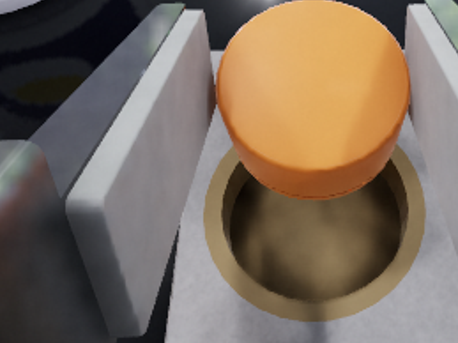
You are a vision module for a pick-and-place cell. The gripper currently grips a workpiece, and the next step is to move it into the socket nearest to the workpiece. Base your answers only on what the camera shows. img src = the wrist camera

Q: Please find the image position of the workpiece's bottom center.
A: (315, 118)
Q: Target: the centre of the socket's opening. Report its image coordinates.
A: (315, 203)
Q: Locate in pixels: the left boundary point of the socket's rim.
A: (221, 206)
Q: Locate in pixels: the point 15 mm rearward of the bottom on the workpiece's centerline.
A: (314, 84)
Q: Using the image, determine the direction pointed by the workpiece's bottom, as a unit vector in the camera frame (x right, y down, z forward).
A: [-0.05, 0.40, 0.92]
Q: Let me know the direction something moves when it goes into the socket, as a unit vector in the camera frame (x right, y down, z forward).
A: [-0.05, 0.53, 0.85]
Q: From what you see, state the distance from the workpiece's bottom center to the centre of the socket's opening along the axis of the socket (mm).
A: 12 mm
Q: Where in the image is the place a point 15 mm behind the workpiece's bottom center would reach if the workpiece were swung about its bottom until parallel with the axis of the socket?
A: (315, 73)
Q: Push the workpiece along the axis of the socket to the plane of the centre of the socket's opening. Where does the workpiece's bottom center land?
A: (315, 147)
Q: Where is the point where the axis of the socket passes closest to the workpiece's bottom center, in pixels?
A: (315, 179)
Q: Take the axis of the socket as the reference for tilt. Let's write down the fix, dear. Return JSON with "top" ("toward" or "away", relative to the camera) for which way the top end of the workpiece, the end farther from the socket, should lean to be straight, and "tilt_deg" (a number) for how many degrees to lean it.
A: {"top": "away", "tilt_deg": 8}
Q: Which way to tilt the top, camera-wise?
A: Away from the camera.
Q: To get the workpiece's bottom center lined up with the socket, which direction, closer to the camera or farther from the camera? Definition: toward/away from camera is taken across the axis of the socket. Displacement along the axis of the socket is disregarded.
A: Closer
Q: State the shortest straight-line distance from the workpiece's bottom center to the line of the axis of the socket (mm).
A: 13 mm
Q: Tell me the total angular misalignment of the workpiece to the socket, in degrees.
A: 8 degrees
